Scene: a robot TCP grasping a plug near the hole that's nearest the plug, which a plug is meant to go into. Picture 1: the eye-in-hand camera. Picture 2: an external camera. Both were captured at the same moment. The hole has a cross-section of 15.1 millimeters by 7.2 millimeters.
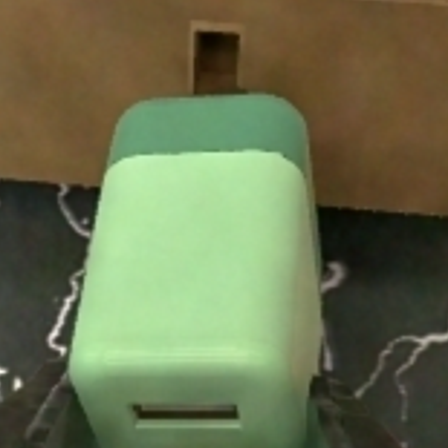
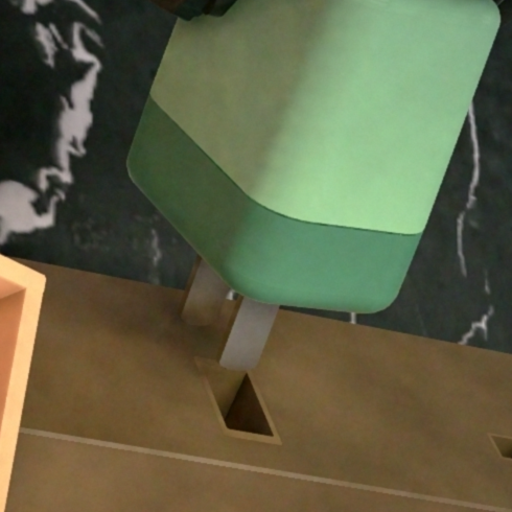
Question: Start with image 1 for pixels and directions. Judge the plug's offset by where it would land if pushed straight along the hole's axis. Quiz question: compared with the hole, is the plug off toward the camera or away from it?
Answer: Away from it
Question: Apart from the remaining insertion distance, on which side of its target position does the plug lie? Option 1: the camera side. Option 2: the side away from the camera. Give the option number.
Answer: 2
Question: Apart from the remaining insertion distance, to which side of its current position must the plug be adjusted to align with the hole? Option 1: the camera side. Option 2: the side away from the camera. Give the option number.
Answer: 1
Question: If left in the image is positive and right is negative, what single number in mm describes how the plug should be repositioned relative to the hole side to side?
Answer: +4 mm
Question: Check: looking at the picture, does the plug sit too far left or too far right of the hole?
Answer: Too far right
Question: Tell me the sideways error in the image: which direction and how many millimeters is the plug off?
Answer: Right, 4 mm
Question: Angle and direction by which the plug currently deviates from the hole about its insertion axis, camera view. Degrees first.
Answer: 9.8° counterclockwise
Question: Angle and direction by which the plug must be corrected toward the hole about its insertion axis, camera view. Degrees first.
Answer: 9.8° clockwise
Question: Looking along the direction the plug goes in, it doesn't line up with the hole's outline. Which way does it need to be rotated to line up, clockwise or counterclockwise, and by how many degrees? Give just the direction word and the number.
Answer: clockwise 9.8
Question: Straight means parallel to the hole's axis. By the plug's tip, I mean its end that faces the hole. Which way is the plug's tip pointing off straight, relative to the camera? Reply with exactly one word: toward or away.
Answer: toward
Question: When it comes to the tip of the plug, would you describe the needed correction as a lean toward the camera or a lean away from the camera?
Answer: Away
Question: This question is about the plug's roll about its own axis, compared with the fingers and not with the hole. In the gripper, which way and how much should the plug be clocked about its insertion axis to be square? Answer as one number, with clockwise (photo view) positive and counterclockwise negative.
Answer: 9.4°
